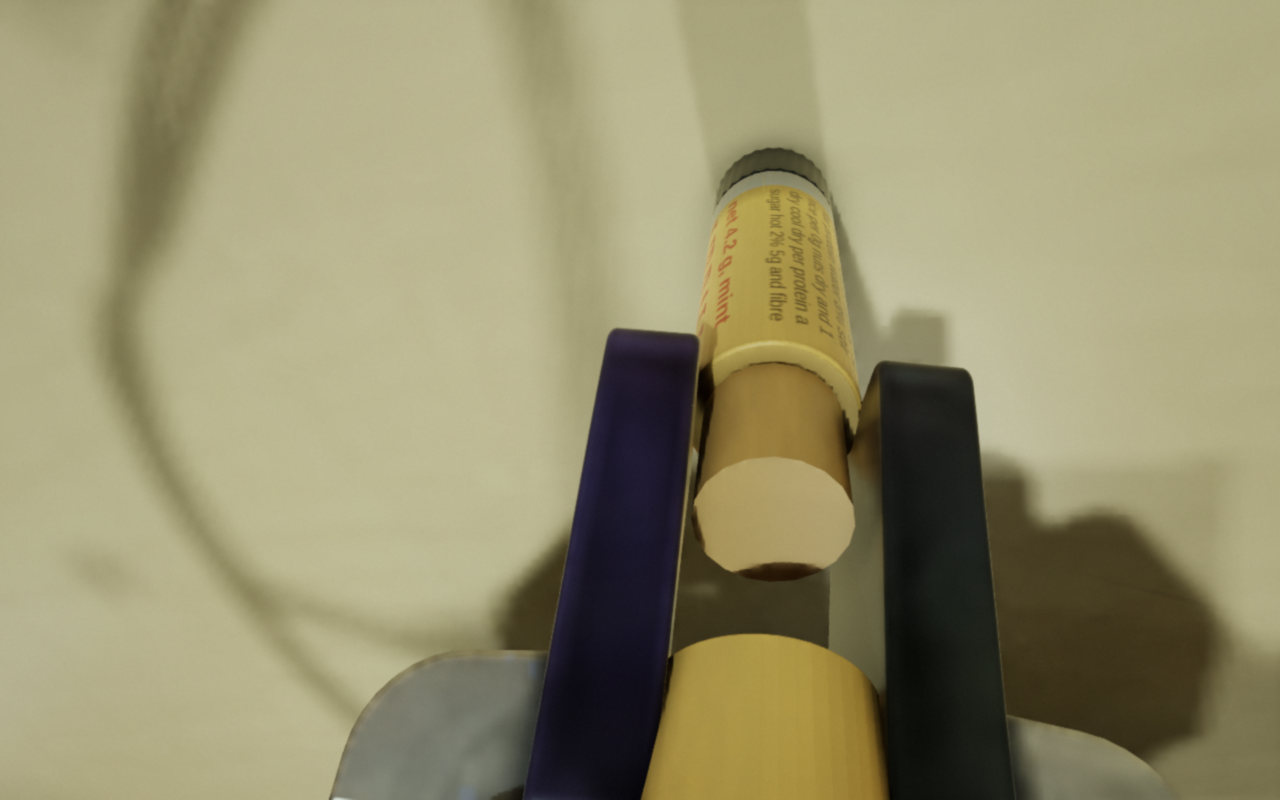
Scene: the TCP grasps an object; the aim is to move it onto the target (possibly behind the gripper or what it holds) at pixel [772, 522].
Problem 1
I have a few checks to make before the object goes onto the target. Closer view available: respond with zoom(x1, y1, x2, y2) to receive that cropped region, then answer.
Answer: zoom(530, 250, 1080, 800)
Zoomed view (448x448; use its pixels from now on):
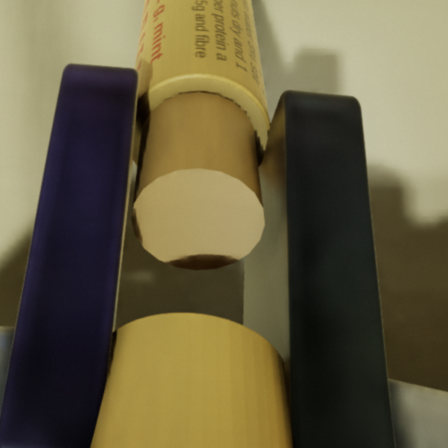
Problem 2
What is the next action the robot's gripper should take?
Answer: Swing the object's tail end 3.2° toward the viewer, pivoting on its leading end. Move the object 0.6 mm to the right and 6.5 mm toward the viewer. Then push it straight on.
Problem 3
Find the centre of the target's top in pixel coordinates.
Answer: (197, 221)
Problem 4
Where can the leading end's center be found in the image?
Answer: (188, 372)
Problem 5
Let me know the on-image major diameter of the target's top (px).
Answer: 132 px
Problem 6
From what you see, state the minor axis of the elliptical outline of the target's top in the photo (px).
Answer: 100 px
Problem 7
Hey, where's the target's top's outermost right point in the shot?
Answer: (264, 223)
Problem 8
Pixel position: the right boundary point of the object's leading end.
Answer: (286, 378)
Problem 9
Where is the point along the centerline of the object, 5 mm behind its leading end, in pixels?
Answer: (187, 429)
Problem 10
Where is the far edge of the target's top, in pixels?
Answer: (196, 270)
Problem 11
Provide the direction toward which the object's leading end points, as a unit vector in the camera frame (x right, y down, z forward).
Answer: [0.13, -0.58, 0.80]
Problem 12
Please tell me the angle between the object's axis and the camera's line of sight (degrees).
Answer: 54.4°
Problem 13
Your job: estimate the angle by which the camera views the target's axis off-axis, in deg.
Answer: 40.1°
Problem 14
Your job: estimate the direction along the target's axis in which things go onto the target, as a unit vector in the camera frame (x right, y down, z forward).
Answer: [0.12, -0.54, 0.83]
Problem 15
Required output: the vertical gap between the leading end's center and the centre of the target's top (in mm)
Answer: 11.0 mm
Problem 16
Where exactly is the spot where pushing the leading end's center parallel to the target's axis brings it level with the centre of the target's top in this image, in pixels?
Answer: (190, 275)
